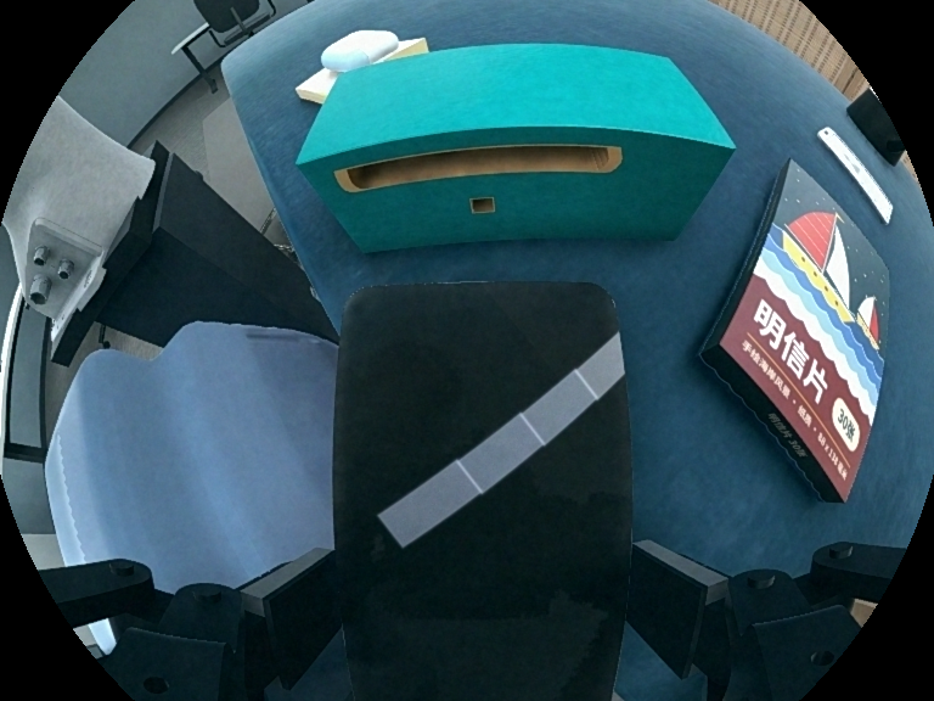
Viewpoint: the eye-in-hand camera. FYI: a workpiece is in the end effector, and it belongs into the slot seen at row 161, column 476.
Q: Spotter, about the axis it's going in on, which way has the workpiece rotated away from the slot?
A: Clockwise
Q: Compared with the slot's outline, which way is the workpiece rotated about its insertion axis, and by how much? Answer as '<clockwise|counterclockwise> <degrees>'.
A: clockwise 6
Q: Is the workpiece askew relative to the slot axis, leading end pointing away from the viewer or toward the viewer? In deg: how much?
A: 1° away
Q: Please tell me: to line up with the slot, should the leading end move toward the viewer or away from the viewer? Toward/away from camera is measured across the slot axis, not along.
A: toward
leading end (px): [479, 285]
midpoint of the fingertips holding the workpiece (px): [483, 589]
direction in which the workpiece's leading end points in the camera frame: [-0.01, -0.96, 0.28]
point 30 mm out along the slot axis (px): [478, 248]
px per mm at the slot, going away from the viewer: 2.5
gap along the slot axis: 32.3 mm
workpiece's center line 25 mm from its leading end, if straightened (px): [481, 377]
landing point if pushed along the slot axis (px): [477, 196]
